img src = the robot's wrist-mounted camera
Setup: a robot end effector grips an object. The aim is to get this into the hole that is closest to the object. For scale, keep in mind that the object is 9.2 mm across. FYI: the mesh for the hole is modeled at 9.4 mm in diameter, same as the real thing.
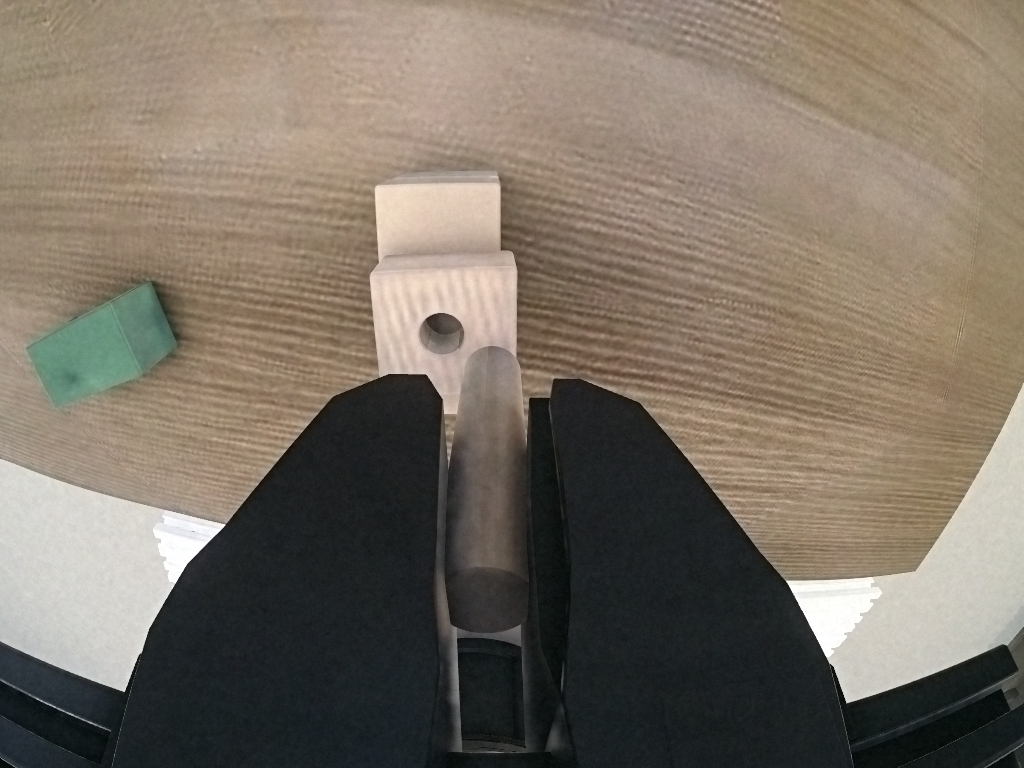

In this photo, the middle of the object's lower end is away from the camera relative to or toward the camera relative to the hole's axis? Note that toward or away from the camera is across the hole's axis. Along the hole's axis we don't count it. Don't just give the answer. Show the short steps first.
Leading end at (492, 371), hole at (441, 335)
Gap along the axis ≈ 26.2 mm
Pushed straight in, it lands at (491, 317)
Its miss has a component of 22.6 px toward the camera
Scale that way ≈ 4.46 px/mm
Offset = 22.6 / 4.46 = 5.1 mm
Final answer: toward

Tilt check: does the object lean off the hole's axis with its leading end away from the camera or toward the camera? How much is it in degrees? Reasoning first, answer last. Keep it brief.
If it were straight, the object would be seen about 25° from end-on
It's seen about 25° from end-on
Its back end leans 25 - 25 = 0°
Final answer: 0°

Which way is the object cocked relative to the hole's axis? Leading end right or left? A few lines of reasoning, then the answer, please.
Leading end at (492, 371)
30 mm back along its center line: (488, 482)
If it were straight, that would be at (495, 484)
The difference has a component of 7.3 px left
At about 8.85 px/mm, that's 7.3 / 8.85 = 0.8 mm
Its back end leans asin(0.8 / 30) = 2° that way, so its leading end points right
Final answer: right

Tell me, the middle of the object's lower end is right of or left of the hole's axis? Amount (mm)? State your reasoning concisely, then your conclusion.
Leading end at (492, 371), hole at (441, 335)
Gap along the axis ≈ 26.2 mm
Pushed straight in, it lands at (491, 317)
Its miss has a component of 47.4 px right
Scale that way ≈ 4.76 px/mm
Offset = 47.4 / 4.76 = 10.0 mm
Final answer: right, 10.0 mm
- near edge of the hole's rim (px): (443, 313)
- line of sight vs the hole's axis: 22°
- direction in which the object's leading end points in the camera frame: [-0.02, -0.44, 0.90]
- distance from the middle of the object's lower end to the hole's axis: 11.2 mm
